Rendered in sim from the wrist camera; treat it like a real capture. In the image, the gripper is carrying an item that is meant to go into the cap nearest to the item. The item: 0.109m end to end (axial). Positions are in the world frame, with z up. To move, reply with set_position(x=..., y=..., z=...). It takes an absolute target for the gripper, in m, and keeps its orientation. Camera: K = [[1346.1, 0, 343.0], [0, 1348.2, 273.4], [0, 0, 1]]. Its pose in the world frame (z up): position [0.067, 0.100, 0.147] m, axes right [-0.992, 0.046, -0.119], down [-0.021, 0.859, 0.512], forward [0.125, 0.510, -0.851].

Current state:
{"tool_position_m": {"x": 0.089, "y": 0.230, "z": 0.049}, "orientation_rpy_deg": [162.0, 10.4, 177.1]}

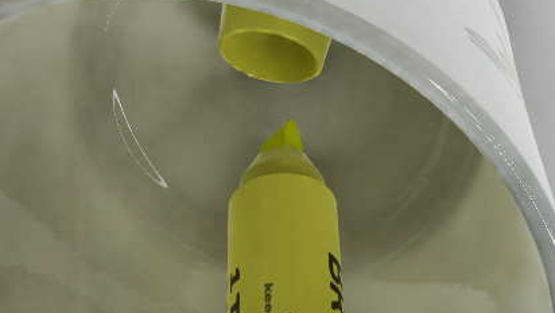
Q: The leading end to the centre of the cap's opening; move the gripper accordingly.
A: set_position(x=0.090, y=0.219, z=0.049)

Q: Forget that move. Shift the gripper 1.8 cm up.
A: set_position(x=0.089, y=0.230, z=0.067)
